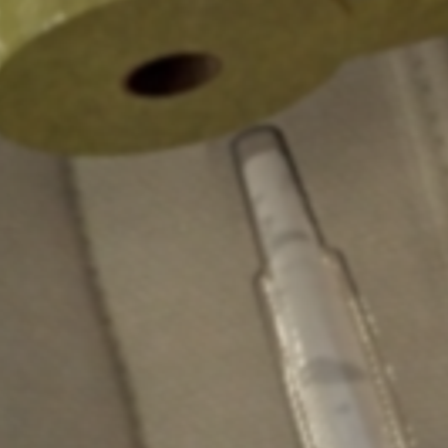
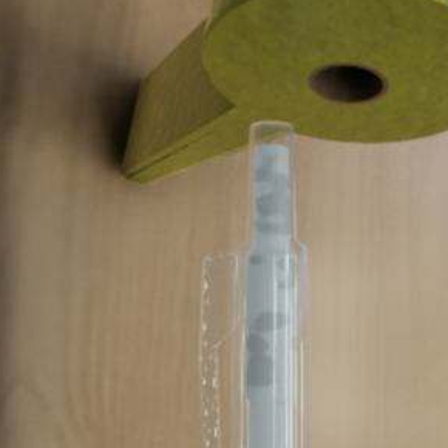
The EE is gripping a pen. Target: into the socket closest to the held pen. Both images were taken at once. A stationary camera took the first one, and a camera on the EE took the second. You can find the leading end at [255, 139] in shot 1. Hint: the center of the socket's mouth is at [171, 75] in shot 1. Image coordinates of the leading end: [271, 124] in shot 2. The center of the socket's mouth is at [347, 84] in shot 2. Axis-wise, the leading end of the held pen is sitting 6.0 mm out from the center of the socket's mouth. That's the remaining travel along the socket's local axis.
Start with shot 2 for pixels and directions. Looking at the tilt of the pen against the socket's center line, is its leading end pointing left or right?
left
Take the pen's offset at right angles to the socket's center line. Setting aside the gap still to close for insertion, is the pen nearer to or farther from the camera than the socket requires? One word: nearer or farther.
farther
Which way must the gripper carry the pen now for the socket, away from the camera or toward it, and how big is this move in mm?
Toward the camera, 1.8 mm.
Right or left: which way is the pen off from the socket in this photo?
It's off to the left.
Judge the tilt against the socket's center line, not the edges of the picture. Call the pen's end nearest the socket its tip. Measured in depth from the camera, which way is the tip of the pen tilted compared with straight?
Toward the camera
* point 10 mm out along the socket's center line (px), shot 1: [193, 168]
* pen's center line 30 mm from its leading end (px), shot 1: [339, 398]
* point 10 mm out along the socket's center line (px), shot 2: [339, 156]
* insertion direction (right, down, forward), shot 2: [0.13, -0.96, 0.24]
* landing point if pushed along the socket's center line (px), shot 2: [278, 82]
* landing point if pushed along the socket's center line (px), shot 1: [242, 85]
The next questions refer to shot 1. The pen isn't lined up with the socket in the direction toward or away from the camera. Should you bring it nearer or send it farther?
Nearer
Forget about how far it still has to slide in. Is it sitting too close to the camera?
No
